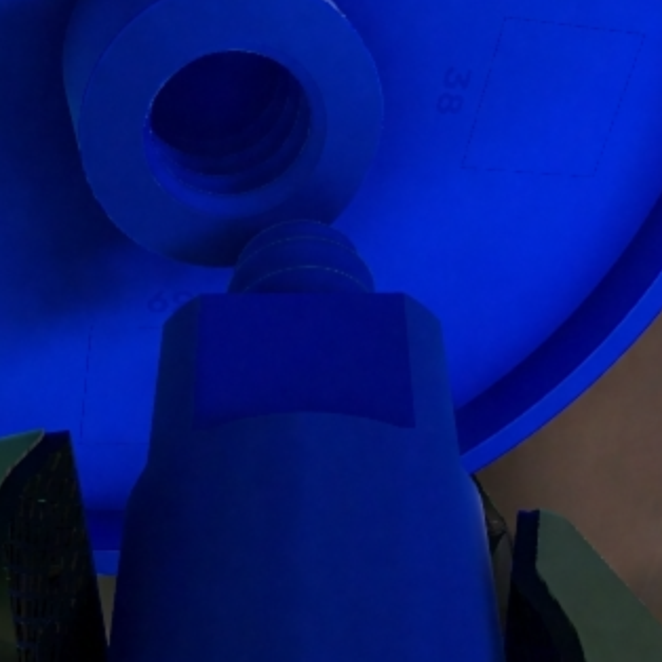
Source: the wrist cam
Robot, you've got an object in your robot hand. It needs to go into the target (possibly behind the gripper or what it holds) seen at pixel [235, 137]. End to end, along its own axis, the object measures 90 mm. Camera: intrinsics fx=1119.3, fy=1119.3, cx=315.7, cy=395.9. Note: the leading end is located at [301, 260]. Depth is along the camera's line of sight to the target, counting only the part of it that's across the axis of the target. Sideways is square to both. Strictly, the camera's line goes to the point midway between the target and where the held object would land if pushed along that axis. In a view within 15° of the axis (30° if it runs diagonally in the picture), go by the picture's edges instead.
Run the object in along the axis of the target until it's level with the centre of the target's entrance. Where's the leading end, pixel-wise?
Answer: [294, 247]
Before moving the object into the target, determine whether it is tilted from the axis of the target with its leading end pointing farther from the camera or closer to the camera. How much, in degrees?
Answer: 4 deg closer
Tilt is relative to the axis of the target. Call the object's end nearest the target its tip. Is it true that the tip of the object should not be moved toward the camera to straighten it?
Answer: Yes
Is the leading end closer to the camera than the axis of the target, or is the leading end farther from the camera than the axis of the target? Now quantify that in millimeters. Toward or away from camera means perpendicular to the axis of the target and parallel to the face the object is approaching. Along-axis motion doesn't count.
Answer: 20.8 mm farther
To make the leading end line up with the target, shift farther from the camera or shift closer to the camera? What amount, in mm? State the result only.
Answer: 20.8 mm closer
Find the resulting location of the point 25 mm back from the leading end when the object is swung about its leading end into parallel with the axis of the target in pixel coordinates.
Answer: [347, 355]
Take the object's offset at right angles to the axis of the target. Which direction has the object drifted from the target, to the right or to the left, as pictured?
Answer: It has drifted to the right.
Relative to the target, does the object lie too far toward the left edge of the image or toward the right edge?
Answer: It lies too far toward the right edge.
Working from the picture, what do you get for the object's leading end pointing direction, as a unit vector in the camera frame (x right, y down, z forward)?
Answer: [-0.02, -0.74, 0.68]
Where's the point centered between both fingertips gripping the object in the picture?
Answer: [303, 542]
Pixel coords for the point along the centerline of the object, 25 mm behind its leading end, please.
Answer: [302, 381]
